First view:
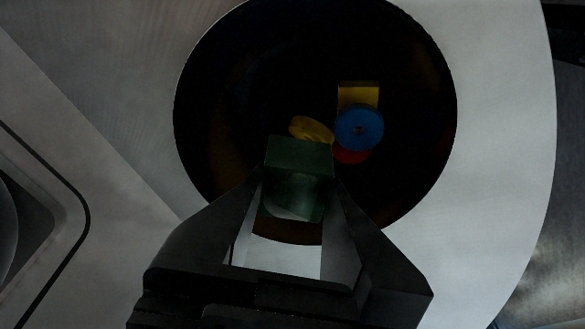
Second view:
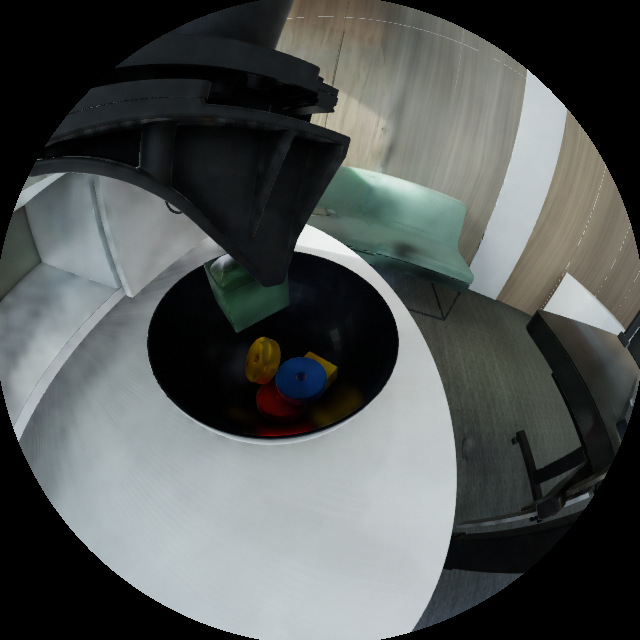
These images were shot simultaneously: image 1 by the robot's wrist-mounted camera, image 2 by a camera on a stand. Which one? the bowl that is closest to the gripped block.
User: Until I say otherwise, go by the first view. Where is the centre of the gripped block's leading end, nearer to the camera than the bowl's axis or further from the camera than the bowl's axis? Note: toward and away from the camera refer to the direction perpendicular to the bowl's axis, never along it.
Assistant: further
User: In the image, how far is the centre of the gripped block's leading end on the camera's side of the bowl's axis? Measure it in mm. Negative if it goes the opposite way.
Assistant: -10.4
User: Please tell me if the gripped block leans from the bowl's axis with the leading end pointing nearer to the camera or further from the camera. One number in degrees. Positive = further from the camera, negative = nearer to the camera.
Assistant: -8
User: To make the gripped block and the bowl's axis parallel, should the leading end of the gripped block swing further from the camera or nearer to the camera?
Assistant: further
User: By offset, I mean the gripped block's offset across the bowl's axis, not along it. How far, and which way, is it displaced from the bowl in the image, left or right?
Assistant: 9.8 mm left
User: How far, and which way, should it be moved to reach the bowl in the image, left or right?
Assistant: 9.8 mm right
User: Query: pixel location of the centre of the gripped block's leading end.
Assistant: (295, 163)
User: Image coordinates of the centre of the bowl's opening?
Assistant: (311, 146)
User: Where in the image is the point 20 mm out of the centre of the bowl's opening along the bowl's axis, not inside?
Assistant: (312, 162)
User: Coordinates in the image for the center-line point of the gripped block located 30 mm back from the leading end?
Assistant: (293, 196)
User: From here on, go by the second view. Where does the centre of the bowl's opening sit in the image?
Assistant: (272, 306)
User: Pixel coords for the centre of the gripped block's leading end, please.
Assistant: (250, 301)
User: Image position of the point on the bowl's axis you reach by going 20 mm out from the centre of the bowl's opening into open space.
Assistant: (272, 281)
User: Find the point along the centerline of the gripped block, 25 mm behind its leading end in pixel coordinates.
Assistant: (243, 270)
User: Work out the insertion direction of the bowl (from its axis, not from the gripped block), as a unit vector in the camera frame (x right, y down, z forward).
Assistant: [-0.14, 0.72, 0.68]
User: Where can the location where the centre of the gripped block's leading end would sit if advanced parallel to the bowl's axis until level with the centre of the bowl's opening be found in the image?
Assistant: (251, 306)
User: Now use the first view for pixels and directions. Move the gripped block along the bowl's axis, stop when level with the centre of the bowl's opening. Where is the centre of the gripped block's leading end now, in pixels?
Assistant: (295, 160)
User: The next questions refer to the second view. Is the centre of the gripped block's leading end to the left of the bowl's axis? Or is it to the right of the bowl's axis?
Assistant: left
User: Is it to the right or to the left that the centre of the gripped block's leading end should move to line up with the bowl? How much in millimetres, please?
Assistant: right, 14.2 mm
